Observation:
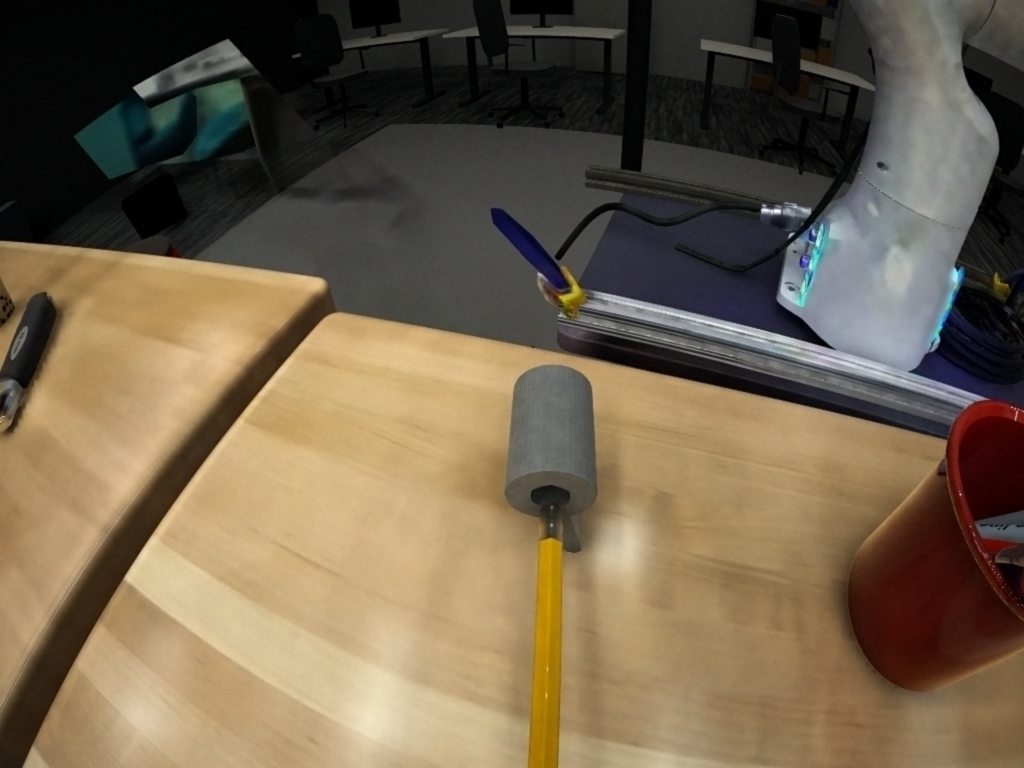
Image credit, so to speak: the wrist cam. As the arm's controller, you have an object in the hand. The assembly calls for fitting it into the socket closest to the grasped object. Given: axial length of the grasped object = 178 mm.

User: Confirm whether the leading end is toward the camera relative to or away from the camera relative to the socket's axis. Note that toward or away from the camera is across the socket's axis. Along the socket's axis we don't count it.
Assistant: Away

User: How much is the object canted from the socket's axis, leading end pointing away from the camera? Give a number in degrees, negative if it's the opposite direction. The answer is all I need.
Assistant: +9

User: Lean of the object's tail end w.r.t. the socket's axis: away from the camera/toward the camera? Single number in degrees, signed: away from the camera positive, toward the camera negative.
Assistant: -9

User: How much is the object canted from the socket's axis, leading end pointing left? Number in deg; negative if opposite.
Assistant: 0
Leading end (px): [551, 507]
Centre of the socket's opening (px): [550, 496]
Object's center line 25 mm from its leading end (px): [549, 573]
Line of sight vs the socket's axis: 59°
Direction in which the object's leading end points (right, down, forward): [0.07, -0.60, 0.80]
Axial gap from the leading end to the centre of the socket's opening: 2 mm
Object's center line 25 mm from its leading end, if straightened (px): [548, 579]
